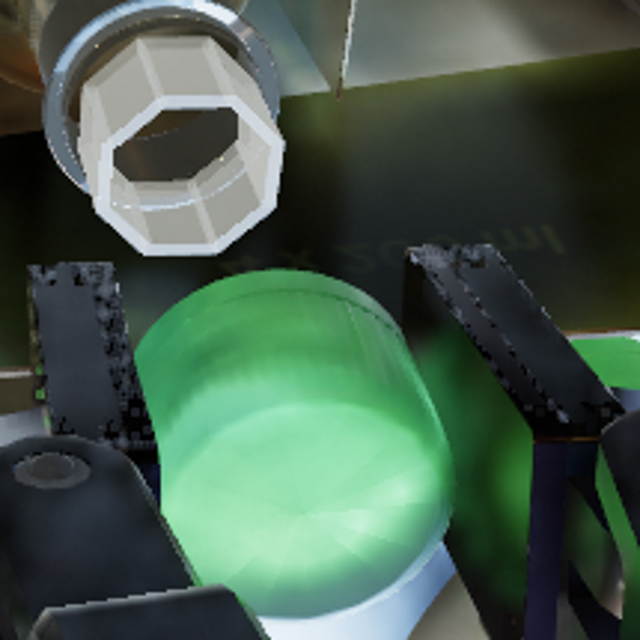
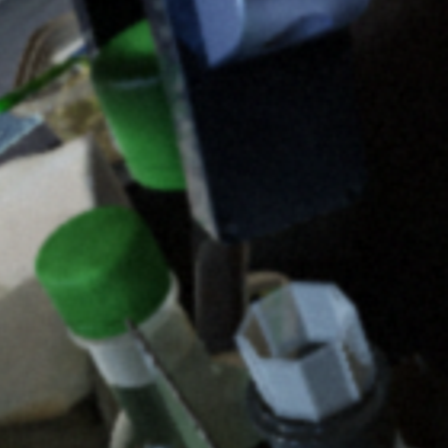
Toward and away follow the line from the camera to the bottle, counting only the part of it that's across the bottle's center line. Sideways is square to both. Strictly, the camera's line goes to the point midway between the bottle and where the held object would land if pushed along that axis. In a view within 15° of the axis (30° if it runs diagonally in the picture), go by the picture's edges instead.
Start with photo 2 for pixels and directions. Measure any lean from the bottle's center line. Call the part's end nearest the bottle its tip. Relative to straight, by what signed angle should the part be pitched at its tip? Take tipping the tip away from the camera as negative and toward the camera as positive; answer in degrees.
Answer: -4°
